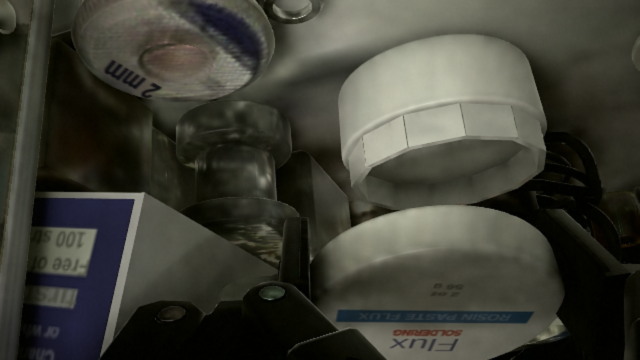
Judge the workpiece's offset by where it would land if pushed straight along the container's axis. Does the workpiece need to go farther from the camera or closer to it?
Farther from the camera, by 12.7 mm.
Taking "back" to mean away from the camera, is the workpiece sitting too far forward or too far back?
too far forward
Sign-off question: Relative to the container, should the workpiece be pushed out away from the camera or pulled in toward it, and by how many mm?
Out away from the camera, 12.7 mm
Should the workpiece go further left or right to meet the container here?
right
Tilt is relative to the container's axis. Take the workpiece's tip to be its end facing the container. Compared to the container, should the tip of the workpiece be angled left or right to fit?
Right.
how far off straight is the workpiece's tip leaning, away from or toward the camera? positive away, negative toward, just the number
+19°
